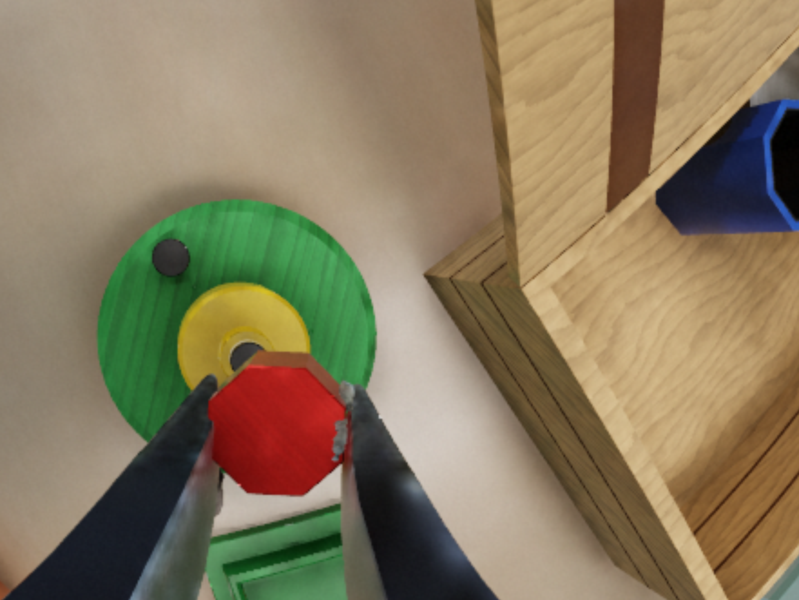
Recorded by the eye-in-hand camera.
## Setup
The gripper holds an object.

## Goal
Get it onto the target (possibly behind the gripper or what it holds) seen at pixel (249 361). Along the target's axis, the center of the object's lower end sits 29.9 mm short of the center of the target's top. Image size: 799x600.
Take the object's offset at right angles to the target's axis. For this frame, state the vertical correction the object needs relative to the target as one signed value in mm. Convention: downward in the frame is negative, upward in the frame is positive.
+2.7 mm
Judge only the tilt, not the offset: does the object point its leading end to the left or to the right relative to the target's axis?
Right
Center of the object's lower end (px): (282, 409)
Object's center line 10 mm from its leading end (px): (278, 424)
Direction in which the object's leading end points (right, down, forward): [-0.02, 0.14, 0.99]
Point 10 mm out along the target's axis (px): (254, 370)
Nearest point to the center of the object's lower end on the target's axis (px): (267, 394)
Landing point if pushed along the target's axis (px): (261, 373)
